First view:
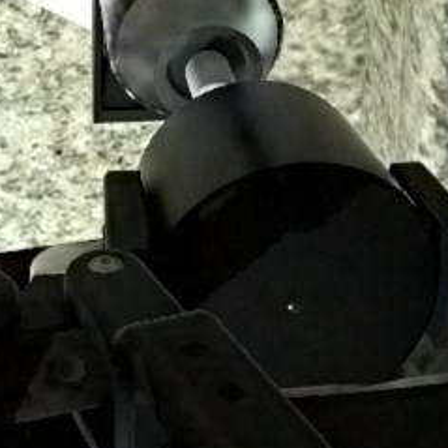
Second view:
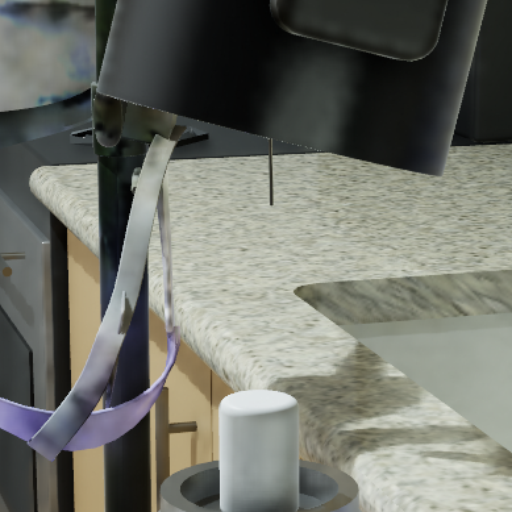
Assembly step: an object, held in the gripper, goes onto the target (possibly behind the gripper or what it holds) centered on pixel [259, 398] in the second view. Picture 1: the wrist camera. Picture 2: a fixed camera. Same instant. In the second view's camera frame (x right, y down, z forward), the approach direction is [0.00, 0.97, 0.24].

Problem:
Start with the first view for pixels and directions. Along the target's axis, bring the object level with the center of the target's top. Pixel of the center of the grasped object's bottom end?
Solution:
(217, 97)
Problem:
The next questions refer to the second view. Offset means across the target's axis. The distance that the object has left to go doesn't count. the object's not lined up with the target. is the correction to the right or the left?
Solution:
to the left
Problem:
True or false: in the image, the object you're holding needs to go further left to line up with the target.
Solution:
True
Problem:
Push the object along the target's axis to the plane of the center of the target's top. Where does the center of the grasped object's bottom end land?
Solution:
(269, 397)
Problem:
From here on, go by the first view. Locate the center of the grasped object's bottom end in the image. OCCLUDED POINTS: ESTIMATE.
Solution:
(252, 193)
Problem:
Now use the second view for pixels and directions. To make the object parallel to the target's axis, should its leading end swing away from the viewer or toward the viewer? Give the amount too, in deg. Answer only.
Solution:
away, 7 degrees
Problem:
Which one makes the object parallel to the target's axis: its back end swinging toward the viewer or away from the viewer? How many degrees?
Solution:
toward, 7 degrees
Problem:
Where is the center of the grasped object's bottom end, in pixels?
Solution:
(269, 134)
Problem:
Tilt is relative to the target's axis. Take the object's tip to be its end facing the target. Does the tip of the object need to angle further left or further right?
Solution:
Further right
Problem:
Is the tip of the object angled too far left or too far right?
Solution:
Too far left
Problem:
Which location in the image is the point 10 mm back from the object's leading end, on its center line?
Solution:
(286, 67)
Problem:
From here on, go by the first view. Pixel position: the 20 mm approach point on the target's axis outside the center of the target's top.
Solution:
(235, 147)
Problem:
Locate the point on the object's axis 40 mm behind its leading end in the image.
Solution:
(289, 284)
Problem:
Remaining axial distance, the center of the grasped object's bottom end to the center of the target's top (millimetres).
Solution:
39.4 mm
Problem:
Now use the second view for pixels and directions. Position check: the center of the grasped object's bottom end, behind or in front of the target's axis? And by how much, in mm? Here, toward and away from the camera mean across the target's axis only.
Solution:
behind, 0.8 mm
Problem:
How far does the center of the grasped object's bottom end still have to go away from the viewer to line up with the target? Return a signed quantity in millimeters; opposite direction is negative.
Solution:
-0.8
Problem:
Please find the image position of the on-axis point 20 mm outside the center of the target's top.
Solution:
(259, 267)
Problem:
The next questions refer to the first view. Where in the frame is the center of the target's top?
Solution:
(219, 102)
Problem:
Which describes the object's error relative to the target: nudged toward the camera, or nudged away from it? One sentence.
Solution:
It's nudged toward the camera.
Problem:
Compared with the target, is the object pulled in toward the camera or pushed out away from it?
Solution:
Pulled in
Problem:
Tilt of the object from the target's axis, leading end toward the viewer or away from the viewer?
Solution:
away
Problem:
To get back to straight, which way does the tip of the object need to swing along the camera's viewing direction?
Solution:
Toward the camera
